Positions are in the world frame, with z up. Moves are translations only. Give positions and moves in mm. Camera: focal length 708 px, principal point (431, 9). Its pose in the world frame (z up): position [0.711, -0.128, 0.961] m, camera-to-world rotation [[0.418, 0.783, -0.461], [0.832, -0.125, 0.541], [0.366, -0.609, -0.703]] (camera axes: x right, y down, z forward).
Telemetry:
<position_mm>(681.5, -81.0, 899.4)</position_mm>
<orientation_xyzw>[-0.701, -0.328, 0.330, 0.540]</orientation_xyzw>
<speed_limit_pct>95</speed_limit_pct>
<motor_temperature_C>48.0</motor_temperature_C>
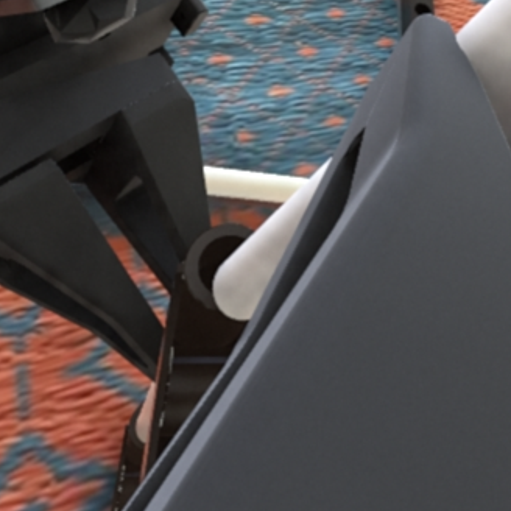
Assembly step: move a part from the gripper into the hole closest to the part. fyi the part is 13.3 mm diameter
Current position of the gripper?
(681.5, -81.0, 899.4)

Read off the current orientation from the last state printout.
[-0.701, -0.328, 0.330, 0.540]

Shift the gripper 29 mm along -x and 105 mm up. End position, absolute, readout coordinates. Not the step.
(652.5, -81.0, 1004.4)

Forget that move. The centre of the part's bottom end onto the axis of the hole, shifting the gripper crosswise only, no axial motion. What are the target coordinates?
(675.3, -82.1, 899.4)
